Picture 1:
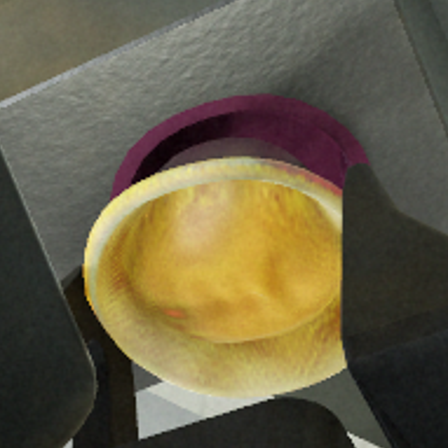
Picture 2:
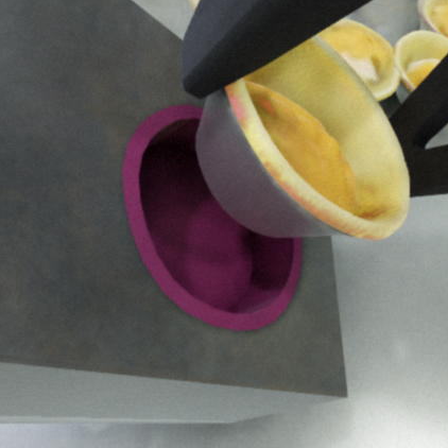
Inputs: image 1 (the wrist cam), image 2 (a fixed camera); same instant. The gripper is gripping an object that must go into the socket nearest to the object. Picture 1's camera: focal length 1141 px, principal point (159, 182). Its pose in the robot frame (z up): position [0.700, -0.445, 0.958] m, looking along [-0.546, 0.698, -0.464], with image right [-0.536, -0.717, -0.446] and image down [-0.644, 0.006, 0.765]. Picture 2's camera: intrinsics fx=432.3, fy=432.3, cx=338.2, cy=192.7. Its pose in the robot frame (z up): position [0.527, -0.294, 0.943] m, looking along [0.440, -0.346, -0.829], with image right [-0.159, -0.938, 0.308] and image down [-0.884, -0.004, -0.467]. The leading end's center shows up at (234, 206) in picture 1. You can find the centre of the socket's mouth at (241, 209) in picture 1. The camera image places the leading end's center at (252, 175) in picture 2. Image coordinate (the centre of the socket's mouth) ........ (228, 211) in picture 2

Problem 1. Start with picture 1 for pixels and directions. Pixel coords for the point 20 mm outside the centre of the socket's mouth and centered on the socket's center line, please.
(257, 278)
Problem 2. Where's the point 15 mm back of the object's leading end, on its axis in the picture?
(235, 257)
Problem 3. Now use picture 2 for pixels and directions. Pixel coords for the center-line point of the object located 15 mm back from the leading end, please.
(299, 139)
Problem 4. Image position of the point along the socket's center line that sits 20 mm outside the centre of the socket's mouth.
(299, 174)
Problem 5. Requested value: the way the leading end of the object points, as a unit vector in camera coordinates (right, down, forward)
[-0.75, 0.48, 0.46]
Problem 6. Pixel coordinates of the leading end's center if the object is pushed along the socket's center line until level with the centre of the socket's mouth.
(230, 186)
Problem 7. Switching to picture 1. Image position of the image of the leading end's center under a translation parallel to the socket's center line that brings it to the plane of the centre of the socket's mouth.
(229, 184)
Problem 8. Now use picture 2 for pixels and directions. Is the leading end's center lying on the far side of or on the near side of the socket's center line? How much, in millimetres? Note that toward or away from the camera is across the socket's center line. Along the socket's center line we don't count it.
5 mm to the far side
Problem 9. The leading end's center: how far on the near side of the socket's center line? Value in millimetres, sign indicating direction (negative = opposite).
-5
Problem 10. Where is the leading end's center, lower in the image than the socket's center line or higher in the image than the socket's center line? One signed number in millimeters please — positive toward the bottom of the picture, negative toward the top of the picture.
-5
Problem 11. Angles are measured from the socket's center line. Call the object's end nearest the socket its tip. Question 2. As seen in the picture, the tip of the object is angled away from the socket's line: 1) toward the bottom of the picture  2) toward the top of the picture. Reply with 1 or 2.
1
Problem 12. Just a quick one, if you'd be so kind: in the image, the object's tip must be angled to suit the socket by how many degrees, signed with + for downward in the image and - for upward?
-7°
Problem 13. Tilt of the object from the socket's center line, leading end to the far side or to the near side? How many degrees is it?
1 degree to the far side
